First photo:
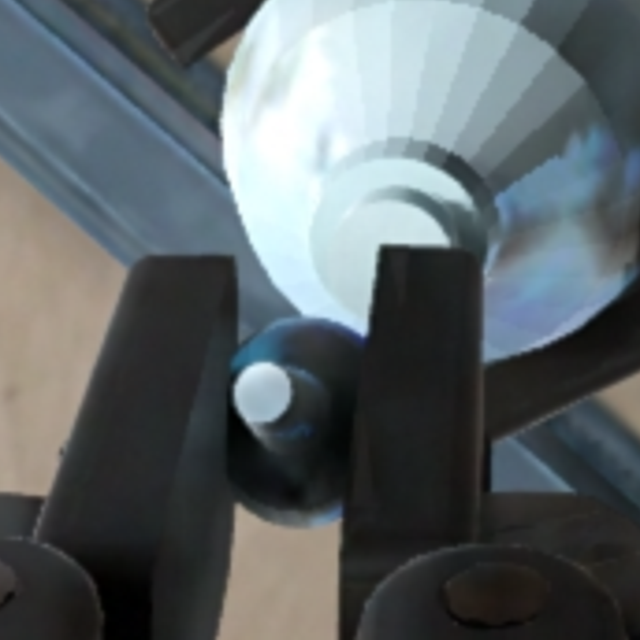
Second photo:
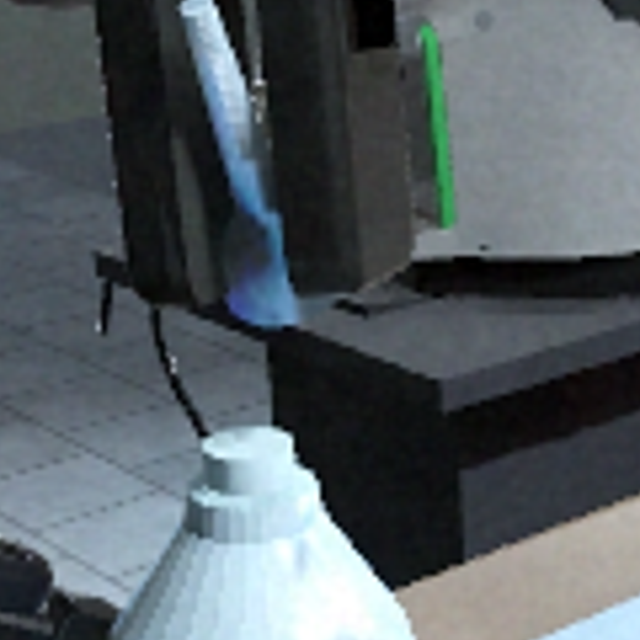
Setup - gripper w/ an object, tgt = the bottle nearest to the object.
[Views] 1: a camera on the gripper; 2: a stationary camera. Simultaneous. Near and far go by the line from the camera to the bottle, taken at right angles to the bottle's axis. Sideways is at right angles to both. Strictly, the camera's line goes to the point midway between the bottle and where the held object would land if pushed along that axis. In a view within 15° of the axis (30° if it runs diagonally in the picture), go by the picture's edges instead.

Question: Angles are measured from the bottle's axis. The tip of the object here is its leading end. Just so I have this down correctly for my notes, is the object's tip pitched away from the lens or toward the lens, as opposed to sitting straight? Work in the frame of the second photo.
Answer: Away
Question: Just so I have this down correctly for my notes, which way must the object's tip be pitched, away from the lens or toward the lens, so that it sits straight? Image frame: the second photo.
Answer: Toward
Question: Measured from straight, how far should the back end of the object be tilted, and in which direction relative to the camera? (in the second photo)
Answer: 21.9°, away from the camera
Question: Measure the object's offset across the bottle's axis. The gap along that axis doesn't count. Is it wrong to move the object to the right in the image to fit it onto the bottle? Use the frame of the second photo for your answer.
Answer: Yes
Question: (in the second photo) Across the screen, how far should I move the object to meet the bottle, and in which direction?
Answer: 5.3 mm to the left
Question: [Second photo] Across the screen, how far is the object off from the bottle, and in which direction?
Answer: 5.3 mm to the right
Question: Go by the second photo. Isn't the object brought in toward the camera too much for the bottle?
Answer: No
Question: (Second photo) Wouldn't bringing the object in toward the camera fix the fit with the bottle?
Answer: Yes
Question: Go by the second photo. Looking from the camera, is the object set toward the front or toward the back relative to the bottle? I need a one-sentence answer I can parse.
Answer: It is set toward the back.
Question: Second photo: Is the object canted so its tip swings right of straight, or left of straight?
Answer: Right
